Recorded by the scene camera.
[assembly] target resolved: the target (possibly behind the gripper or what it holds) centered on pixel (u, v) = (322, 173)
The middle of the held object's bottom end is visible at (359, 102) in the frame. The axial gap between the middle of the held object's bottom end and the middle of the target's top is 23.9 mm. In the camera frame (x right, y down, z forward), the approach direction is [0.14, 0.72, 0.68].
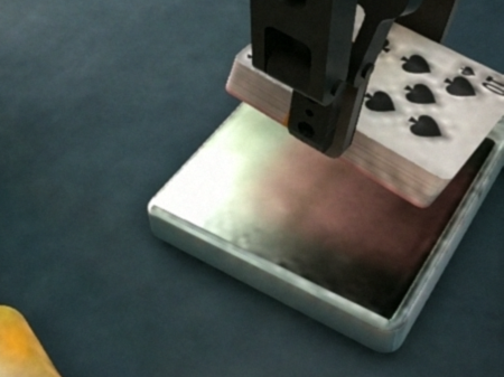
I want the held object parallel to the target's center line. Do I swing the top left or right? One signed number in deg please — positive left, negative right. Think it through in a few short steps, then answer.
Lower end at (359, 102)
10 mm back along its center line: (365, 83)
If it were straight, that would be at (360, 82)
The difference has a component of 4.1 px right
At about 2.84 px/mm, that's 4.1 / 2.84 = 1.4 mm
Its top leans asin(1.4 / 10) = 8° that way, so its lower end points left
=> 8

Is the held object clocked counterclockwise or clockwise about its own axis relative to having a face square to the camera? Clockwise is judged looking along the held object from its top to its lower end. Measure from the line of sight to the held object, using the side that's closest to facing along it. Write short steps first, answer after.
Across its lower end, its midline runs from (266, 51) to (465, 161)
Square to the camera, that would run from (249, 72) to (478, 134)
So it's rolled about 20° clockwise
=> clockwise

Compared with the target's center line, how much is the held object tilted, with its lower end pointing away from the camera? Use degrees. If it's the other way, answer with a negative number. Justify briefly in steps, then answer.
Lower end at (359, 102)
10 mm back along its center line: (365, 83)
If it were straight, that would be at (360, 82)
The difference has a component of 1.3 px closer to the camera
At about 1.73 px/mm, that's 1.3 / 1.73 = 0.8 mm
Its top leans asin(0.8 / 10) = 5° that way, so its lower end points farther from the camera
=> 5

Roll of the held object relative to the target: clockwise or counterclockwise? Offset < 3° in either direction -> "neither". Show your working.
Across its lower end, its midline runs from (266, 51) to (465, 161)
Matched to the target, that would run from (261, 56) to (470, 155)
So it's rolled about 5° clockwise
=> clockwise

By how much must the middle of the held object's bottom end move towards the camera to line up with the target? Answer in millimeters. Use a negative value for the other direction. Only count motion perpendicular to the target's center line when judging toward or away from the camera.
15.5
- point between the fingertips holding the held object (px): (367, 86)
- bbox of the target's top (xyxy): [148, 67, 497, 325]
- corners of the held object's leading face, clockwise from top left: (220, 89), (308, 16), (502, 115), (424, 213)
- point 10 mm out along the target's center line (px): (323, 155)
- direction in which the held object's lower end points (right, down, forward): [0.01, 0.65, 0.76]
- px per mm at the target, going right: 2.6
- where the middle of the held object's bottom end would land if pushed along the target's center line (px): (355, 147)
